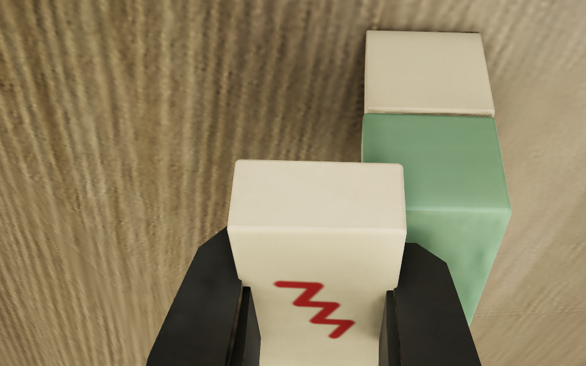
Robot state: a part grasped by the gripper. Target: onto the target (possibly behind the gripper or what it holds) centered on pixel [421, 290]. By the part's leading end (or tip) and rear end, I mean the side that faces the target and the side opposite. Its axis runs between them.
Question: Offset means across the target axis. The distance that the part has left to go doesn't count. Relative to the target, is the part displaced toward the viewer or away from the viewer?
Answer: Toward the viewer

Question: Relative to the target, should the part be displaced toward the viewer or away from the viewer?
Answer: Away from the viewer

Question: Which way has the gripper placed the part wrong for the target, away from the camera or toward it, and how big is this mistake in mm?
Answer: Toward the camera, 20.3 mm.

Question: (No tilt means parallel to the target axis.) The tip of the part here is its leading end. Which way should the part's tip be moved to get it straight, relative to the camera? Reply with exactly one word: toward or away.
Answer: away

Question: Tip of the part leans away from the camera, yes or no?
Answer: No

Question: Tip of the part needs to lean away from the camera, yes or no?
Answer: Yes

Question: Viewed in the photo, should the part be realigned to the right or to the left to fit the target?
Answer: Right

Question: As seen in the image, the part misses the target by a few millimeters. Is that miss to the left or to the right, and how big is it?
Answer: To the left, 22.2 mm
